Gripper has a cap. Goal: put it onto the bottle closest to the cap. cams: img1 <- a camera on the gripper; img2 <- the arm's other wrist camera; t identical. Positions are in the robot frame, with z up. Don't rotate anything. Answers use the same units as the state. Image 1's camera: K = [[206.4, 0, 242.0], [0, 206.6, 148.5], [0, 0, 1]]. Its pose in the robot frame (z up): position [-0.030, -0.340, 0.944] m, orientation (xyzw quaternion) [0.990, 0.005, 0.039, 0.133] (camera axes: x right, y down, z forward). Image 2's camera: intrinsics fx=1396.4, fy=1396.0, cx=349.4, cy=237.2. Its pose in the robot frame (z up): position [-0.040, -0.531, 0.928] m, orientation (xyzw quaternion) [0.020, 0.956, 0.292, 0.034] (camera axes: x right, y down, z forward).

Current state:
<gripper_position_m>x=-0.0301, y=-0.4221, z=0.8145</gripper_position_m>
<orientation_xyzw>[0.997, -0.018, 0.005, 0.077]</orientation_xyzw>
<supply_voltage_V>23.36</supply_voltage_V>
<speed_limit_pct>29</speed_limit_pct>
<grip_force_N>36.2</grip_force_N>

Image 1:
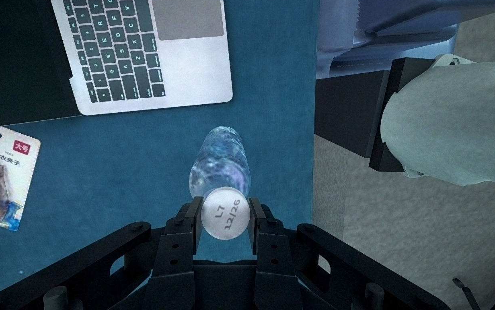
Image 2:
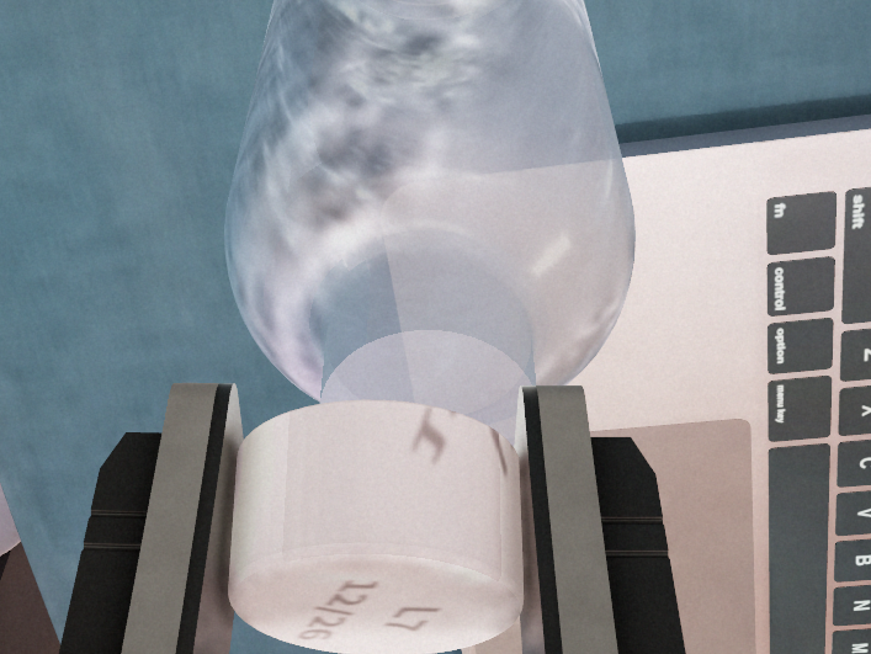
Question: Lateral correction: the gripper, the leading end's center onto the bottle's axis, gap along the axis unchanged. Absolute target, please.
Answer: x=-0.0357, y=-0.4222, z=0.8145

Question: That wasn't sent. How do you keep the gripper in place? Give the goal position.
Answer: x=-0.0301, y=-0.4221, z=0.8145
